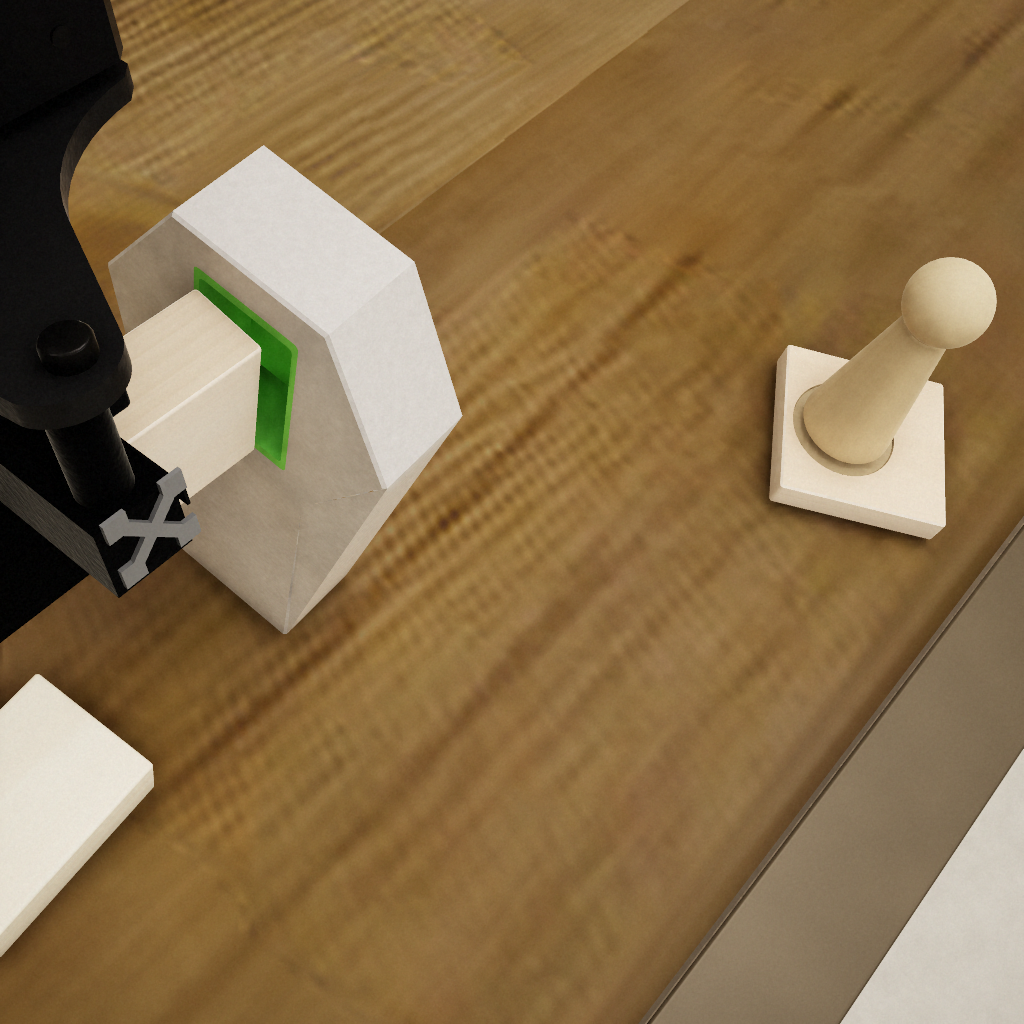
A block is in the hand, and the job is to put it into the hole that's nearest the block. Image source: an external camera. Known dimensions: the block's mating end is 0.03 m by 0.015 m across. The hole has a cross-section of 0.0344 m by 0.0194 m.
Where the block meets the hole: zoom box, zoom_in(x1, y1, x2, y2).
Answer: zoom_in(90, 100, 500, 510)
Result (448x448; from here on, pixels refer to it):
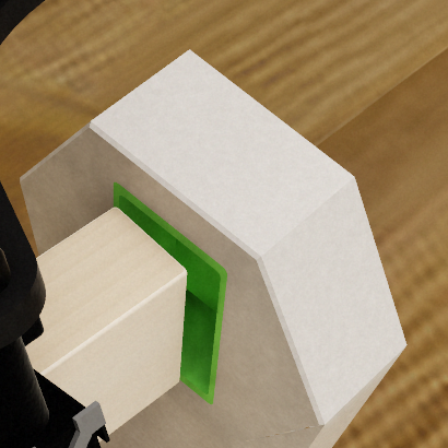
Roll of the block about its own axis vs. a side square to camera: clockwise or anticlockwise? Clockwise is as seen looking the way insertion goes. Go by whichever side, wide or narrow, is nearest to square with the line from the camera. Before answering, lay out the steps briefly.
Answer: Across its leading end, its midline runs from [115, 265] to [185, 329]
Square to the camera, that would run from [119, 255] to [180, 338]
So it's rolled about 26° anticlockwise
=> anticlockwise
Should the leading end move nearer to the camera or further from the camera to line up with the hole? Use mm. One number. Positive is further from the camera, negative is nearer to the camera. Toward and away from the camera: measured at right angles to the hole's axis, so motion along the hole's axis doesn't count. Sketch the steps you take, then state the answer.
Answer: Leading end at [150, 297], hole at [166, 300]
Gap along the axis ≈ 2.6 mm
Pushed straight in, it lands at [162, 287]
Its miss has a component of 6.2 px nearer to the camera
Scale that way ≈ 2.79 px/mm
Offset = 6.2 / 2.79 = 2.2 mm
=> 2.2
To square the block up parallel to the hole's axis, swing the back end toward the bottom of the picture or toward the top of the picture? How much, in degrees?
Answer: down, 4°
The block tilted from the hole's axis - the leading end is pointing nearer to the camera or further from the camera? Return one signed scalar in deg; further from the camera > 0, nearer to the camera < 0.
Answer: -1
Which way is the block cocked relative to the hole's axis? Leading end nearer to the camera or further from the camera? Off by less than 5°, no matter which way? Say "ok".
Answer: ok
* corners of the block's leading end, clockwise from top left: [115, 203], [189, 270], [181, 382], [115, 321]
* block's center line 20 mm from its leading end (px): [44, 372]
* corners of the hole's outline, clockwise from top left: [119, 192], [220, 274], [208, 396], [119, 323]
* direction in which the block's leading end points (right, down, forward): [0.65, -0.58, 0.48]
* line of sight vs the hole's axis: 65°
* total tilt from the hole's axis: 4°
